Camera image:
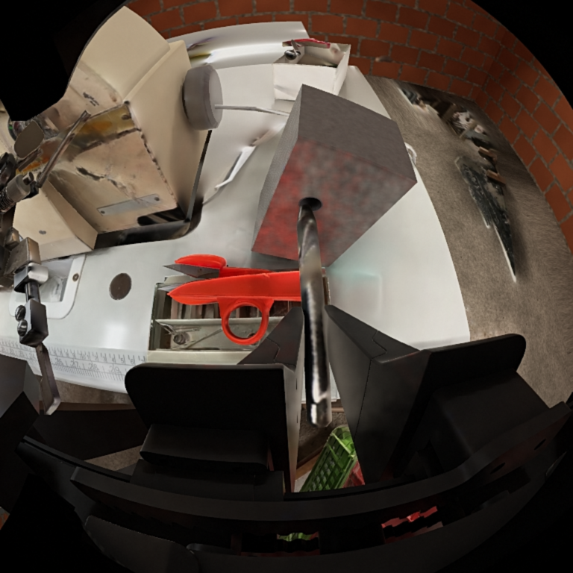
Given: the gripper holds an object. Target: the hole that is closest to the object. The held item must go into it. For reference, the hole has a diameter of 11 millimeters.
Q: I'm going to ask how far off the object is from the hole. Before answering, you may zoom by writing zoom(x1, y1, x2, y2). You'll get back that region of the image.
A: zoom(260, 180, 360, 280)
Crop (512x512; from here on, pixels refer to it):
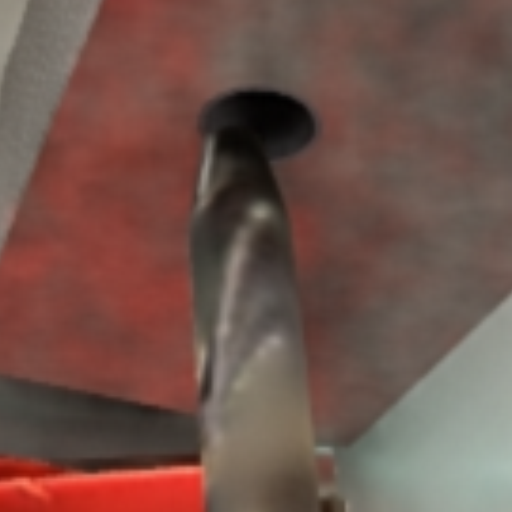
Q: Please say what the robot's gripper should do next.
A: Tilt the object's rear end 6° to the left, pivoting on its leading end. Shift the object 3 mm to the right. Then guide it straight in.
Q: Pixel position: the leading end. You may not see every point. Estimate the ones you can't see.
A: (231, 145)
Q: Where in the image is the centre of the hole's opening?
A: (260, 126)
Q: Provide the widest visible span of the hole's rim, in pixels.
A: 110 px
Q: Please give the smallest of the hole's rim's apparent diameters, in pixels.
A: 70 px
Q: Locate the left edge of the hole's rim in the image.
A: (204, 123)
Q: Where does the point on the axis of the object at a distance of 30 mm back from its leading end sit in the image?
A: (254, 414)
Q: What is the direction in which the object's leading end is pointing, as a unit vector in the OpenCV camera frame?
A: [-0.03, -0.93, 0.36]
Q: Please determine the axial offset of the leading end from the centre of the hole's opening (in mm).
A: 2 mm
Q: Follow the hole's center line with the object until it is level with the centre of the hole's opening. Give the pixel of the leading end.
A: (232, 127)
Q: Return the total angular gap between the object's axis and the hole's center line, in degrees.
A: 6°
